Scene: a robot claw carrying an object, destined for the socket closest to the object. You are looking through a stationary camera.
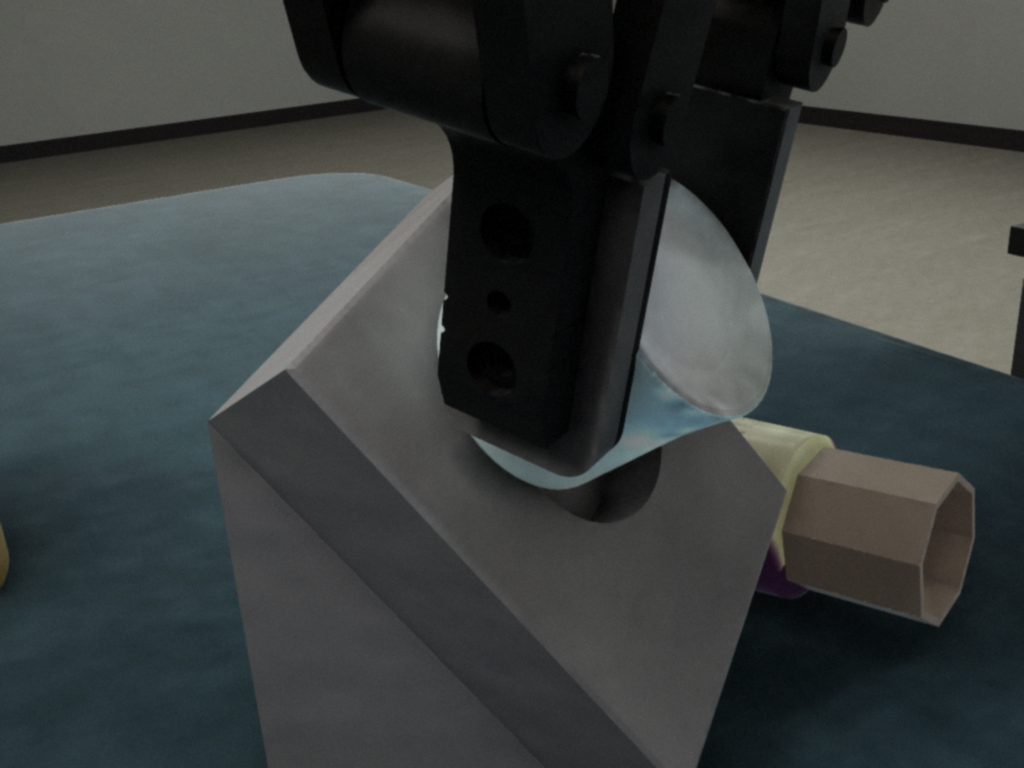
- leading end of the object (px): (529, 375)
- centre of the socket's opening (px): (581, 405)
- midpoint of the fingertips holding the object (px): (610, 338)
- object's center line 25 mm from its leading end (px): (661, 304)
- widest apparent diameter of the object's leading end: 241 px
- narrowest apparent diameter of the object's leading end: 155 px
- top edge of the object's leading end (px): (475, 268)
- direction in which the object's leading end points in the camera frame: [-0.67, 0.36, 0.66]
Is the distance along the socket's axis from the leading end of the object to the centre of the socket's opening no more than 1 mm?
yes
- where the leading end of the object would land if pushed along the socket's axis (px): (528, 376)
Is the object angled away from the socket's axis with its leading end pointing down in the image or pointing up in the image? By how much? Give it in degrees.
down, 1 degree
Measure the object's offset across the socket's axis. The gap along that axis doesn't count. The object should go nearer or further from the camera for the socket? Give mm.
Further, 8 mm.
